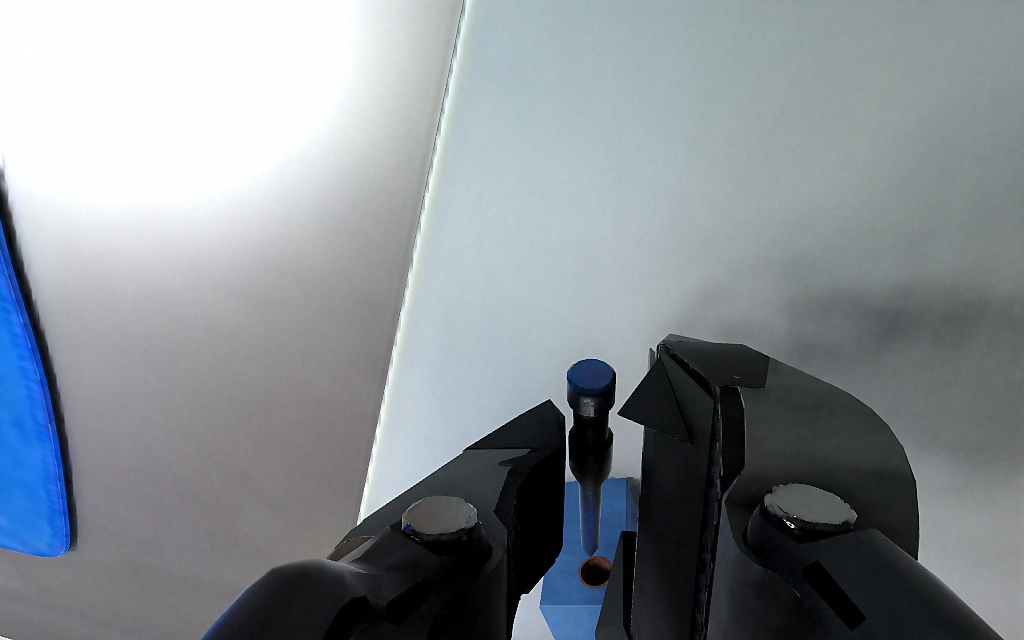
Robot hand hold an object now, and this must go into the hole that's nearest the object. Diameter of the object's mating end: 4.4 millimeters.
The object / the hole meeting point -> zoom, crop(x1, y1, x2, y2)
crop(480, 450, 650, 620)
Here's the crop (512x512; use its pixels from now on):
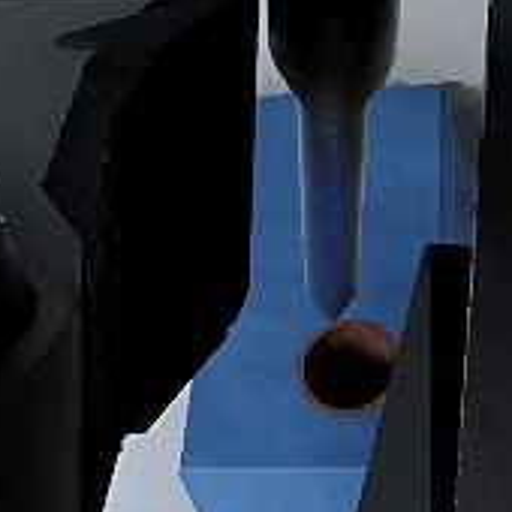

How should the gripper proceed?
Tilt the object's rear end 11° left and 9° farther from the camera, pivoting on its leading end. Then slide it straight in.
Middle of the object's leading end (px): (331, 310)
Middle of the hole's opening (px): (348, 366)
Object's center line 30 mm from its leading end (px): (332, 61)
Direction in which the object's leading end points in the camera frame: [0.08, 0.78, 0.62]
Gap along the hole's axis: 7 mm
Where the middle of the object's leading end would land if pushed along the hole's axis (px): (351, 367)
